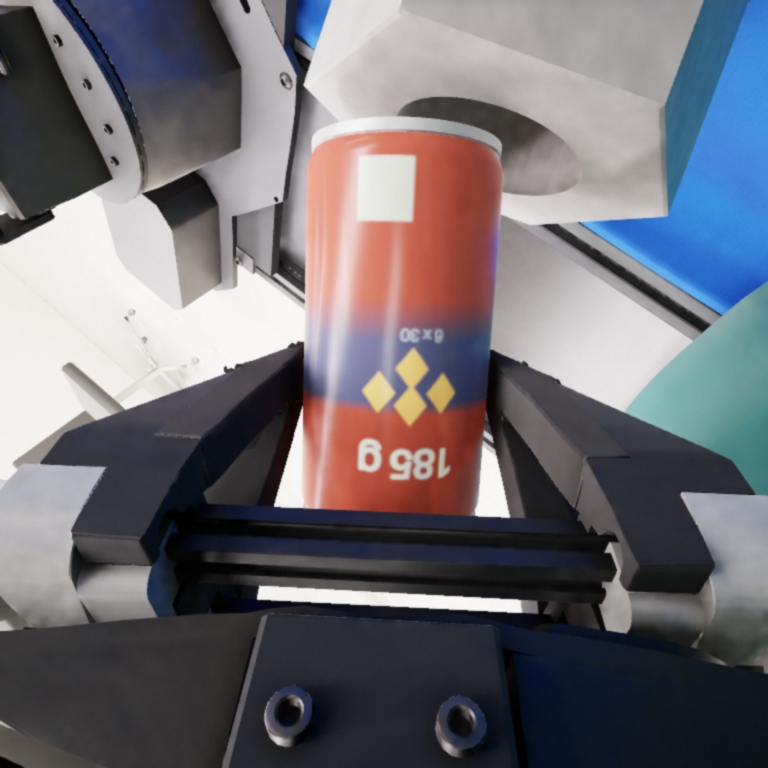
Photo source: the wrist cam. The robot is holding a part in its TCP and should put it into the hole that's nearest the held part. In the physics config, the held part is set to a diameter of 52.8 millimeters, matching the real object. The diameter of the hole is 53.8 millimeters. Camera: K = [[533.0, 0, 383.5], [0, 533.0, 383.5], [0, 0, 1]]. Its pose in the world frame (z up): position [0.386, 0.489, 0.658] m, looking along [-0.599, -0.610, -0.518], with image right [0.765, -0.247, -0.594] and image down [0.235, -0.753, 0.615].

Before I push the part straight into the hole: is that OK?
No. Tilt the part's back end 16.9 degrees left and 6.6 degrees towards the camera, pivoting on its leading end. Move the part 21.3 mm right and 5.4 mm away from the camera. Then slide it straight in.

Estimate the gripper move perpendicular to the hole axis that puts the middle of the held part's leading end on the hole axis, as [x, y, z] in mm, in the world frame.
[13.2, -13.7, -10.9]

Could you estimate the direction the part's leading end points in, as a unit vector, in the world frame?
[-0.10, 0.83, -0.54]

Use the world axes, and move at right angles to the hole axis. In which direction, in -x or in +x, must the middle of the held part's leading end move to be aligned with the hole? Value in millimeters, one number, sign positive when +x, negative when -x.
+13.2
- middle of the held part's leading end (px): (406, 147)
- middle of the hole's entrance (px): (485, 152)
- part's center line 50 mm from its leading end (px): (397, 331)
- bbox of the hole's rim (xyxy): [396, 96, 581, 195]
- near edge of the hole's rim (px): (509, 109)
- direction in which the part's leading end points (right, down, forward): [0.04, -0.98, -0.17]
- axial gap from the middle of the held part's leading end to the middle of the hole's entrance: 8.1 mm
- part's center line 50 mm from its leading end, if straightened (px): (345, 322)
